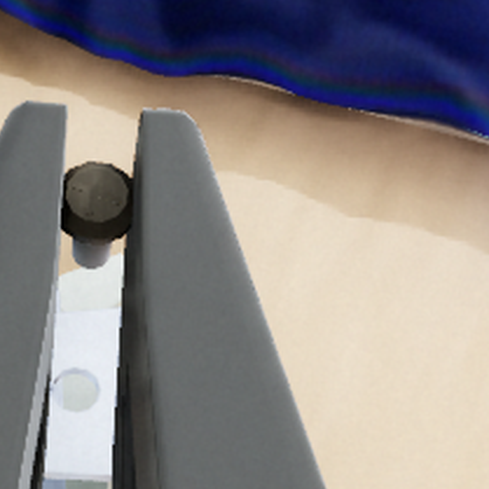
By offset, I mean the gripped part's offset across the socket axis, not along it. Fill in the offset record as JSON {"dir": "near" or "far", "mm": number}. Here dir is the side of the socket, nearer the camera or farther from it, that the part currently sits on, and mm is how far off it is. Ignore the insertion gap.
{"dir": "near", "mm": 1.7}
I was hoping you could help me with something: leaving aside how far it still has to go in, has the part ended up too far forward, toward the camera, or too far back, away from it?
forward
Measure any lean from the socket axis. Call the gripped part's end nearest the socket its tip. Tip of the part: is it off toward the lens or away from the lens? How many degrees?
Away from the lens, 7.0°
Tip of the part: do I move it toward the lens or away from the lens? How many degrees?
Toward the lens, 7.0°
